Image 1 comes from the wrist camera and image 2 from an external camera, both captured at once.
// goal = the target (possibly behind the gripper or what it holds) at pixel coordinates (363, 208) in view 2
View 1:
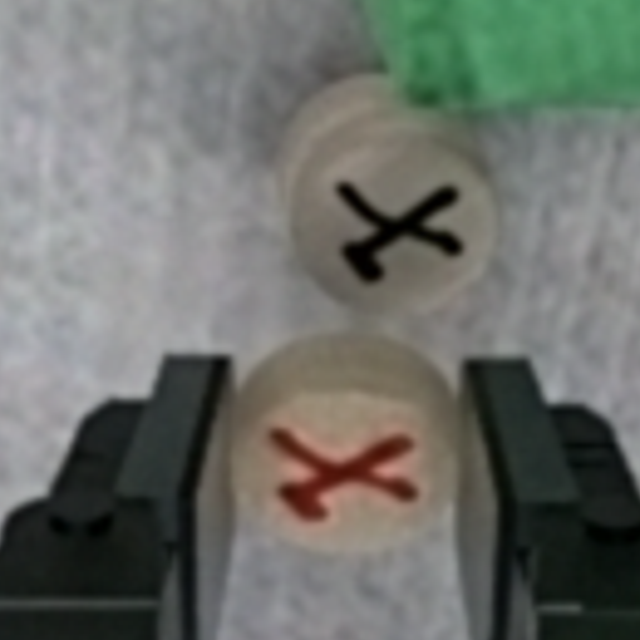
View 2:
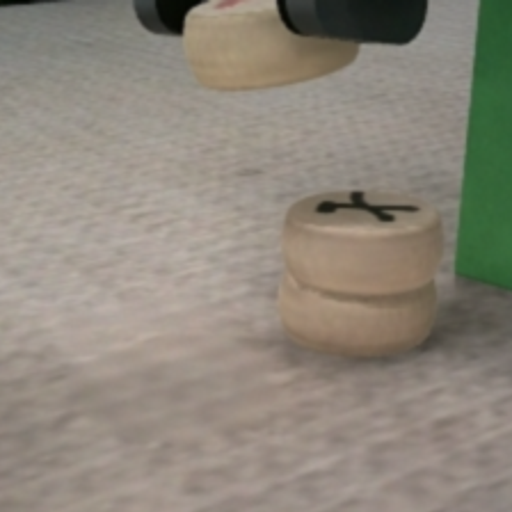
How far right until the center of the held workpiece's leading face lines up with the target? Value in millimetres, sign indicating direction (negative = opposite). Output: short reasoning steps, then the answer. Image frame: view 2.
Leading end at [277, 70], target at [363, 208]
Gap along the axis ≈ 20.8 mm
Pushed straight on, it lands at [278, 212]
Its miss has a component of 85.2 px left
Scale that way ≈ 6.69 px/mm
Offset = 85.2 / 6.69 = 12.7 mm
Answer: 12.7

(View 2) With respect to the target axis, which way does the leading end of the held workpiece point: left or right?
right

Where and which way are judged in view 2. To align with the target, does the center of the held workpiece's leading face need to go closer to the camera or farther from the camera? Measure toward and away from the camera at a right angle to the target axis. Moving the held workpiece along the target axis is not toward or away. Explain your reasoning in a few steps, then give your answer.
View 2: leading end at [277, 70], target at [363, 208]
View 1: leading end at [346, 413], target at [399, 233]
Let g be the gap along the axis, d the offset away from view 2's camera, and s the offset to the right in view 2
s ≈ -12.7 mm
In view 2 it looks 19.1 mm out along the axis: 0.96 g + 0.28 d + 0.01 s = 19.1
In view 1 it looks 17.2 mm out along the axis: 0.46 g - 0.77 d - 0.44 s = 17.2
Solving: g = 20.8 mm, d = -2.7 mm
Answer: farther

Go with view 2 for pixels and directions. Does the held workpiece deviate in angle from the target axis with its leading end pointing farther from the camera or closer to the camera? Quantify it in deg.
farther, 2°
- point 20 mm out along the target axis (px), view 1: [420, 320]
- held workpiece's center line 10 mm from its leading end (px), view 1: [345, 477]
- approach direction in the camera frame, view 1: [-0.04, -0.29, 0.96]
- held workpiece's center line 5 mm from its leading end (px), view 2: [272, 35]
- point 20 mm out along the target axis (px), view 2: [367, 72]
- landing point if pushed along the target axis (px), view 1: [333, 316]

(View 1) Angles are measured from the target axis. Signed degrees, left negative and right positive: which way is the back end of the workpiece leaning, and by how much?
-6°

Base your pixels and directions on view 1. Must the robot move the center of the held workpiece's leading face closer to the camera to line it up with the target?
yes
